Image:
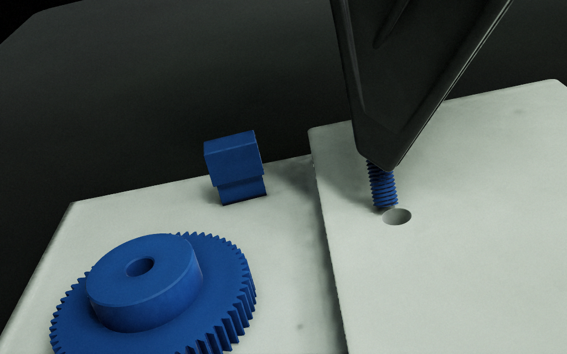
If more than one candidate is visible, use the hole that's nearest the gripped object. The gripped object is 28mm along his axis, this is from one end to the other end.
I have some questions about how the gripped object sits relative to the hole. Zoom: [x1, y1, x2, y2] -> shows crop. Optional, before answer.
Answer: [340, 150, 440, 250]
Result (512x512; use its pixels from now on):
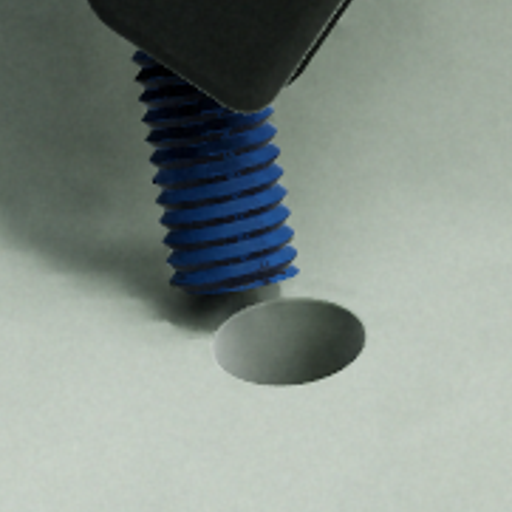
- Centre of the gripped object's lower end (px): (235, 280)
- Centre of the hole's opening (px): (288, 339)
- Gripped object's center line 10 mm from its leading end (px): (208, 121)
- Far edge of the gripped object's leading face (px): (235, 269)
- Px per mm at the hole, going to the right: 16.7
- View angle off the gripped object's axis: 80°
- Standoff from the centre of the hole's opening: 2 mm
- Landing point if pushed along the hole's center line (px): (239, 310)

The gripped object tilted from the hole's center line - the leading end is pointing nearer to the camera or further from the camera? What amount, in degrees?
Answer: Nearer, 24°

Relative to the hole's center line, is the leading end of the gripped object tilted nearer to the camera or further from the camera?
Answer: Nearer

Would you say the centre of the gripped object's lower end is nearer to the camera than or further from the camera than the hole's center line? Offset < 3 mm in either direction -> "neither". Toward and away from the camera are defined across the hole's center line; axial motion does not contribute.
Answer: Further

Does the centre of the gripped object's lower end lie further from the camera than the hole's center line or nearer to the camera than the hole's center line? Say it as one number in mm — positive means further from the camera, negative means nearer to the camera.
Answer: +4

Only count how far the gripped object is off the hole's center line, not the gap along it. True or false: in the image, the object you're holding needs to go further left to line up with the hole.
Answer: False

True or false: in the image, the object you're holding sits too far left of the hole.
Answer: True
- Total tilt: 24°
